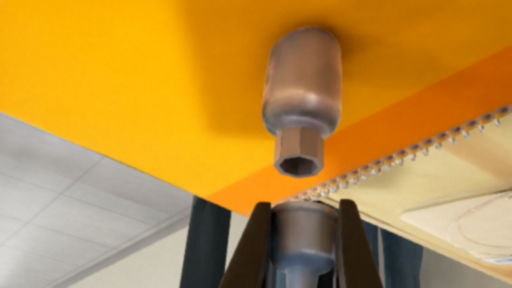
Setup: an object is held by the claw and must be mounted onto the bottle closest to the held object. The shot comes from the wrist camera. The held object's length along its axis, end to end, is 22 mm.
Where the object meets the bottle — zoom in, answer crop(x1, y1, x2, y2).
crop(210, 88, 410, 288)
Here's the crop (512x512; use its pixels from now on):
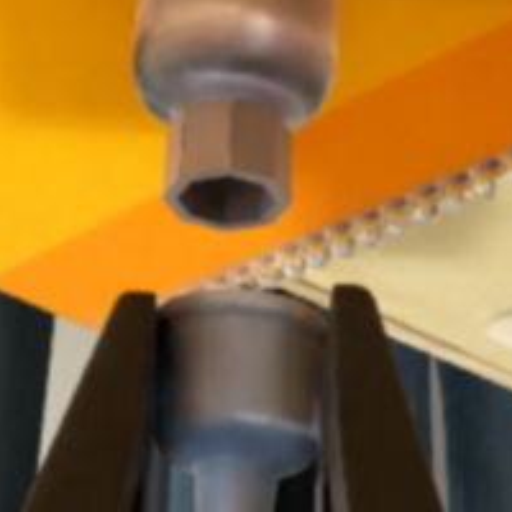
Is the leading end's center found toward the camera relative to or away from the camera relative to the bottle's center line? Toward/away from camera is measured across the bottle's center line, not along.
Away
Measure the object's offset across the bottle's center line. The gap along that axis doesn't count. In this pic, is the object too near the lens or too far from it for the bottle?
Too far
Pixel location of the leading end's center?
[238, 324]
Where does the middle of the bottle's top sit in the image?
[226, 201]
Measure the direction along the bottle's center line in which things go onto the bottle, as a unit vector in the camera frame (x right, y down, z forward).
[0.08, -0.85, 0.52]
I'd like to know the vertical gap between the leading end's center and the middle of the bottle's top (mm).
12.1
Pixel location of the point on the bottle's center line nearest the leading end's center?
[221, 311]
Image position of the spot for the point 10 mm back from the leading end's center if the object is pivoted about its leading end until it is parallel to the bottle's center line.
[235, 422]
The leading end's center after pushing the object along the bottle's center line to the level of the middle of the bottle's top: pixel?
[242, 215]
